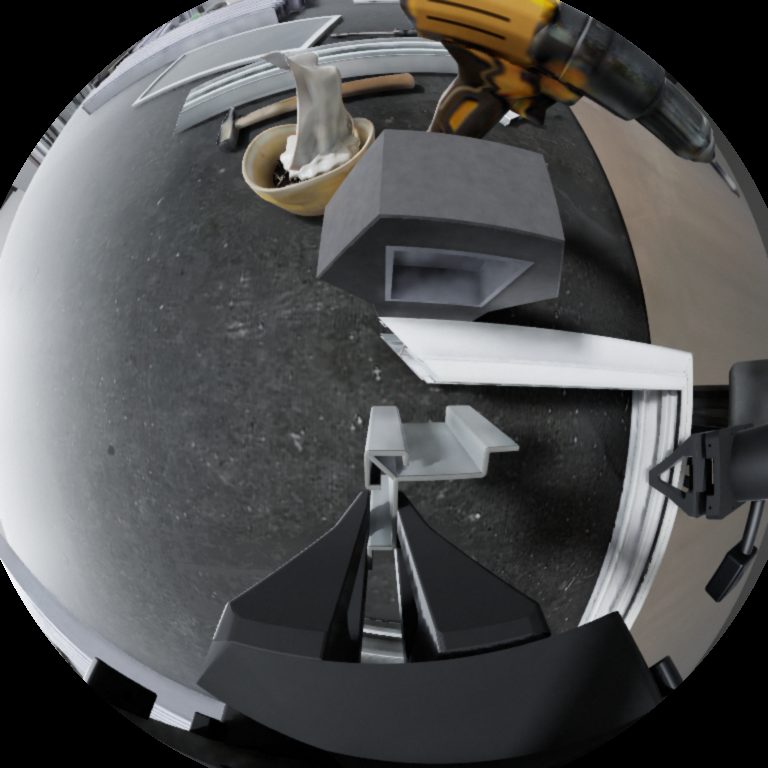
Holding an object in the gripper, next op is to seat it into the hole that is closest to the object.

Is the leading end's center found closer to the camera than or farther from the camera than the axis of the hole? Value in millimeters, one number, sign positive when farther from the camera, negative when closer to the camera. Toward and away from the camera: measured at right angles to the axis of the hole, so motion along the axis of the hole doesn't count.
-18.0

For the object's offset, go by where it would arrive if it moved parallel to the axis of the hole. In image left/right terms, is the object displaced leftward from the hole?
Yes

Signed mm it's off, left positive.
5.6 mm

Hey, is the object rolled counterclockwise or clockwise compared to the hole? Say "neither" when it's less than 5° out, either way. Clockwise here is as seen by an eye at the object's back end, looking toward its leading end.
neither

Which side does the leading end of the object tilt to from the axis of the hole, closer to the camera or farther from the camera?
closer
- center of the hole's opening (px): (446, 283)
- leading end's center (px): (430, 422)
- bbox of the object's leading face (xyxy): [364, 405, 519, 451]
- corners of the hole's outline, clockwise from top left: (394, 250), (524, 264), (478, 305), (390, 299)
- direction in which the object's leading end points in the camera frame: [0.00, -0.99, -0.16]
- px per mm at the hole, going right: 2.1
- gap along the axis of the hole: 62.9 mm
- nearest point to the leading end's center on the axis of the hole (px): (444, 418)
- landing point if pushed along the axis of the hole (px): (433, 267)
